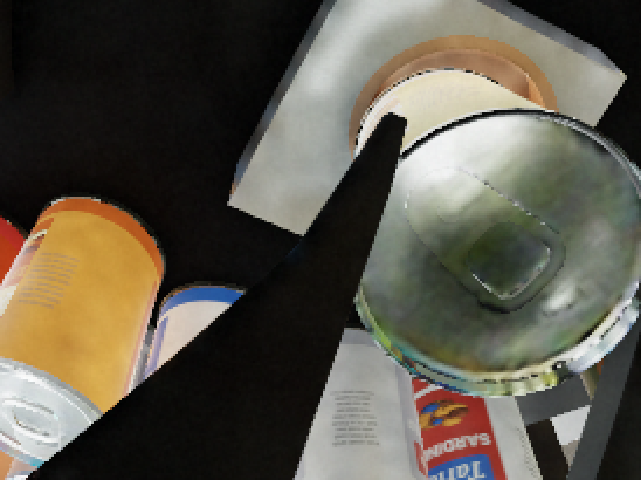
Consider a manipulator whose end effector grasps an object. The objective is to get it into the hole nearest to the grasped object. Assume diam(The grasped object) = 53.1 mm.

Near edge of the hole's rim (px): [430, 53]
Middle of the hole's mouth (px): [456, 134]
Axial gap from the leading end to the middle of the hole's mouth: 10.2 mm
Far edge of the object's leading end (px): [475, 238]
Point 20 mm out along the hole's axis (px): [468, 169]
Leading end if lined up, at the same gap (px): [461, 151]
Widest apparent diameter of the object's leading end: 183 px
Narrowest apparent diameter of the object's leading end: 175 px
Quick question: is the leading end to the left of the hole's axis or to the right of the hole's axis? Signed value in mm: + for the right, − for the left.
-4.8
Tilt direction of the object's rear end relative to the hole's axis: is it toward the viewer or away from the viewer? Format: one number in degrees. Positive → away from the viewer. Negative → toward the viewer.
-19
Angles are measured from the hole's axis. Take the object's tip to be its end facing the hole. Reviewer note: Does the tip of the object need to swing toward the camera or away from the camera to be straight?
The tip needs to swing 19° toward the camera.
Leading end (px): [446, 157]
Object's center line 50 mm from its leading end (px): [474, 204]
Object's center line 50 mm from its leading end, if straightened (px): [480, 267]
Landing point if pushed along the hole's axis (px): [441, 140]
